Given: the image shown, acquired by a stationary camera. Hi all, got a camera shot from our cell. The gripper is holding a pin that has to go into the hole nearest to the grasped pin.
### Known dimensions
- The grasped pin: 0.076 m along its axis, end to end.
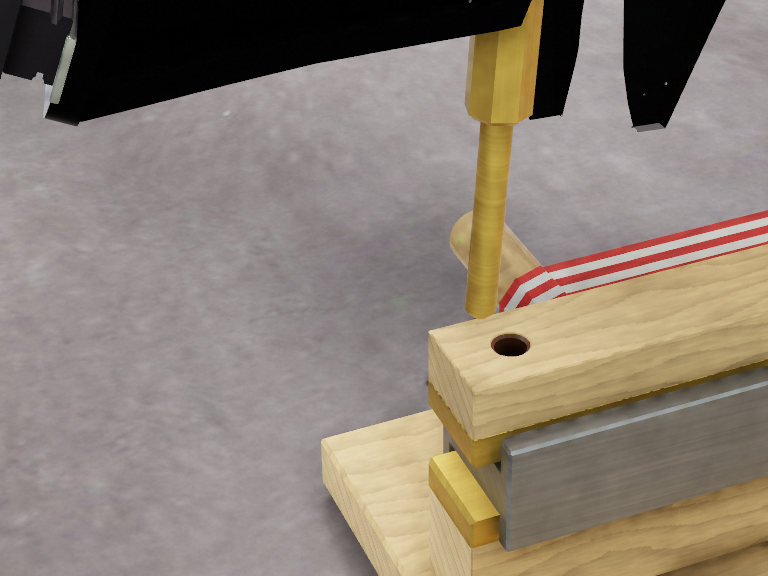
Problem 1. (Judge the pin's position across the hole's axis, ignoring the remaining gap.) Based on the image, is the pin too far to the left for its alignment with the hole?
Yes
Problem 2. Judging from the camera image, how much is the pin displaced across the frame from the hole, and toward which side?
6.1 mm toward the left
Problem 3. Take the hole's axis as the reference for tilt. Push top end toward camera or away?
toward
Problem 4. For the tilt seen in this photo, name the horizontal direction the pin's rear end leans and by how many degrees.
Right, 4°
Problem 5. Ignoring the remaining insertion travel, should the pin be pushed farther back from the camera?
Yes.
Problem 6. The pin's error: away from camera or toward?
Toward the camera.
